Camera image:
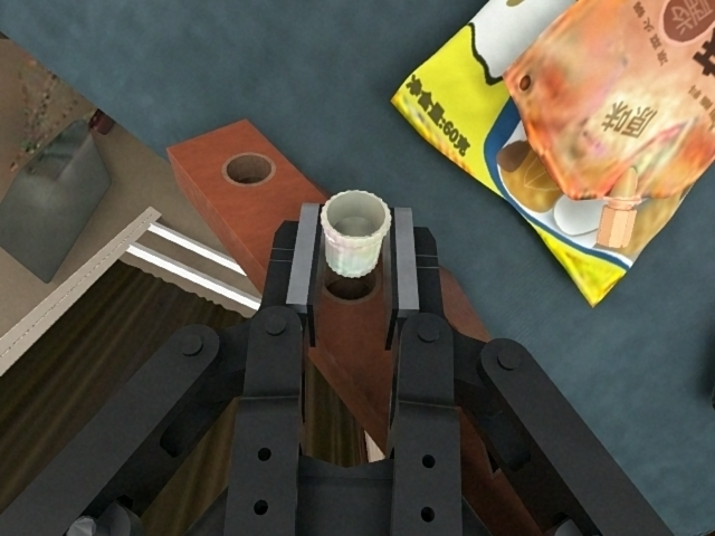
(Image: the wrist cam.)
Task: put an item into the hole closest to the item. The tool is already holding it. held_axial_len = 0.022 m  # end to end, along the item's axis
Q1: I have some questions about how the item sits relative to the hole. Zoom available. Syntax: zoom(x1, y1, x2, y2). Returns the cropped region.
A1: zoom(240, 200, 420, 380)
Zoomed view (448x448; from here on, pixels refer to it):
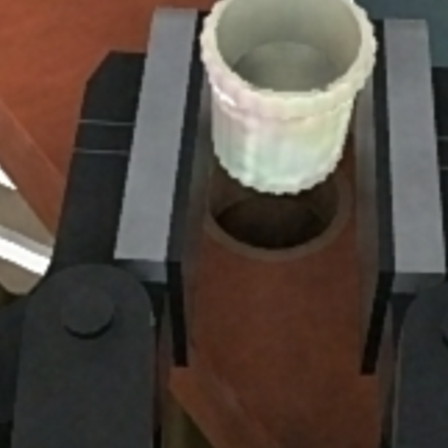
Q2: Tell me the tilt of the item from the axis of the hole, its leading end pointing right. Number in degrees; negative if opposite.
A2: 0
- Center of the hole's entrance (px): (272, 195)
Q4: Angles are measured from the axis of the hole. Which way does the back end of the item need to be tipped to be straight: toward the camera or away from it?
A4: The back end needs to be tipped away from the camera.
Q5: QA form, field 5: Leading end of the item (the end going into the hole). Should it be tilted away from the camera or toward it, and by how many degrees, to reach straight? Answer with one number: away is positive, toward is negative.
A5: -3°
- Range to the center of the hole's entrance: 16.1 cm
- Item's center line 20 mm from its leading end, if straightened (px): (283, 37)
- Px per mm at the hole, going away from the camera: 5.8
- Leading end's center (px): (277, 147)
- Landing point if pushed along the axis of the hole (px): (274, 205)
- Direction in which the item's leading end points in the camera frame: [-0.04, 0.57, 0.82]
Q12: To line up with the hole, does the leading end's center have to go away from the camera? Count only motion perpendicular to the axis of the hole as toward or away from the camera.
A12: Yes
